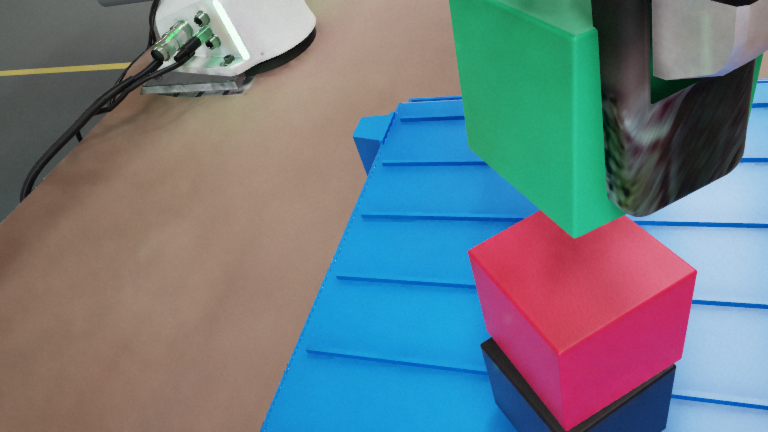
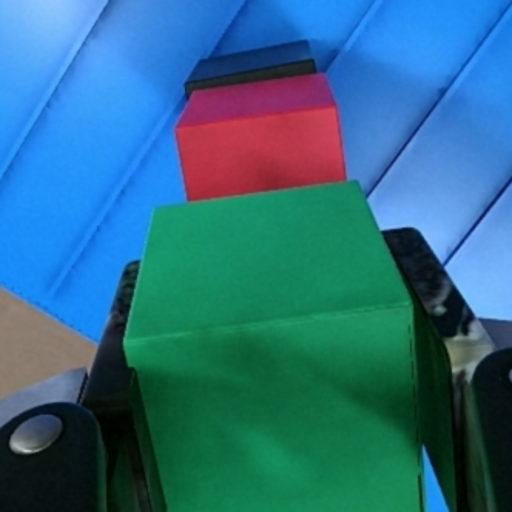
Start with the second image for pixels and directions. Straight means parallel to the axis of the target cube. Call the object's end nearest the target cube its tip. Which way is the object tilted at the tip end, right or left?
Left

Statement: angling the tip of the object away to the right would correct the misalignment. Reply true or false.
true

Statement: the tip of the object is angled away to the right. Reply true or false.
false

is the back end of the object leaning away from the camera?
yes

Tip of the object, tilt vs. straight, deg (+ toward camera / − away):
4°

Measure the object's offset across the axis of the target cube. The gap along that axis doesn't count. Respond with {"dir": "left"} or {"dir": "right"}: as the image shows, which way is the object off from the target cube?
{"dir": "right"}

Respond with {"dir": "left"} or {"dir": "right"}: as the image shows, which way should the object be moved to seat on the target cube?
{"dir": "left"}

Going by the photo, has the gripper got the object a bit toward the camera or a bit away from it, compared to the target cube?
A bit away from the camera, 5.2 mm.
